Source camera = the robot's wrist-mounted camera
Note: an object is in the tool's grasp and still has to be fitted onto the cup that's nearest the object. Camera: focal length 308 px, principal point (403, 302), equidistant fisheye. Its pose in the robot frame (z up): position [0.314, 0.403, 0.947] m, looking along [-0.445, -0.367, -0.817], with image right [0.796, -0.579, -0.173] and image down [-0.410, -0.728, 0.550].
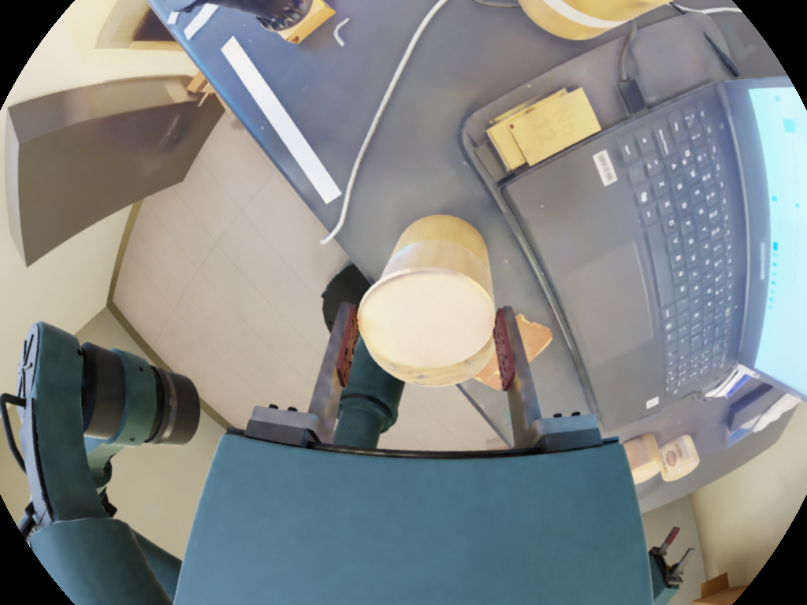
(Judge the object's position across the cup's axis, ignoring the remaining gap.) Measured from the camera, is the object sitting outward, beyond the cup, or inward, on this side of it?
Inward

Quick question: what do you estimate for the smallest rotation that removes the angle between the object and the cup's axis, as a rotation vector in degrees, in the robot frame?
[-10, -1, 0]

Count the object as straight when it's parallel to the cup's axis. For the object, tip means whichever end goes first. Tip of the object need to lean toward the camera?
No

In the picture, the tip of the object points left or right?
left

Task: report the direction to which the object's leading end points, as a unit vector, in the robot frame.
[-0.02, 0.17, -0.99]

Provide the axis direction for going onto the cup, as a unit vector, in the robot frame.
[0.00, 0.00, -1.00]

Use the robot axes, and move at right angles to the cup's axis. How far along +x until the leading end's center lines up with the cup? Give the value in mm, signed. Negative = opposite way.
-14.3

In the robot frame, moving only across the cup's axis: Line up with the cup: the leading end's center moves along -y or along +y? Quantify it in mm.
-y, 20.6 mm
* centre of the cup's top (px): (427, 347)
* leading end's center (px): (426, 323)
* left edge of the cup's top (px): (367, 336)
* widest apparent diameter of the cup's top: 121 px
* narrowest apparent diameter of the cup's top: 90 px
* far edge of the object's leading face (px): (418, 364)
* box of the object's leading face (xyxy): [358, 266, 493, 364]
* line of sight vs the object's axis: 45°
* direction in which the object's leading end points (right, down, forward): [0.05, -0.65, 0.75]
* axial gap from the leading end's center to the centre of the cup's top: 8.8 mm
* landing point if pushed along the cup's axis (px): (428, 313)
